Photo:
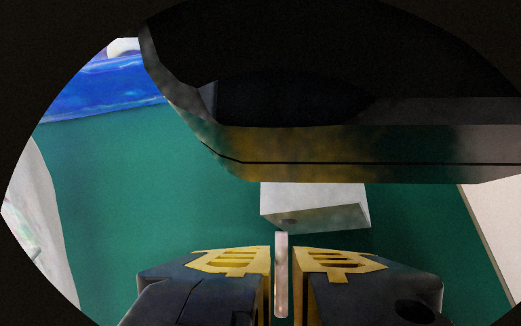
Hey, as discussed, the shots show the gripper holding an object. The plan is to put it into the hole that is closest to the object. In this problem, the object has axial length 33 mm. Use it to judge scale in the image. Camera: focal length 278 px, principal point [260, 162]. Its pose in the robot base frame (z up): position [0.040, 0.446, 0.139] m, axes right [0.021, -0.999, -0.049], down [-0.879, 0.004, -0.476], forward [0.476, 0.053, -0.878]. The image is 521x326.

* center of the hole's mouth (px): [288, 221]
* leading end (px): [281, 231]
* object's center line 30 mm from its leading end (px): [281, 307]
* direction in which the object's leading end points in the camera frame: [0.02, -0.97, 0.23]
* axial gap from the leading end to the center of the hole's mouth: 3 mm
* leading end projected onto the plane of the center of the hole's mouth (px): [281, 223]
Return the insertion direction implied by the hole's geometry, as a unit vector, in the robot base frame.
[1.00, 0.00, 0.00]
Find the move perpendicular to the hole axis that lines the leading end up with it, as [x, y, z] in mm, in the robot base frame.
[0.0, -3.2, 2.5]
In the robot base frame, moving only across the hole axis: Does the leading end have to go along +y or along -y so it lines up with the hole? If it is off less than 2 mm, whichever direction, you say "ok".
-y
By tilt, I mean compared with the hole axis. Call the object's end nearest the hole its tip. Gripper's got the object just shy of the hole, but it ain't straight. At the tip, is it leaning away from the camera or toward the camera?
Toward
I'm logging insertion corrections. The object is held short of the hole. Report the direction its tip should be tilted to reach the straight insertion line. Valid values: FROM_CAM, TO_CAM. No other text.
FROM_CAM
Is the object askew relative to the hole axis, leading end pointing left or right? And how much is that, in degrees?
right, 1 deg
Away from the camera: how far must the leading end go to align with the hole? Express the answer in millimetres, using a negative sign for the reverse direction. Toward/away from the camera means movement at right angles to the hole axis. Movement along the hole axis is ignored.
-2
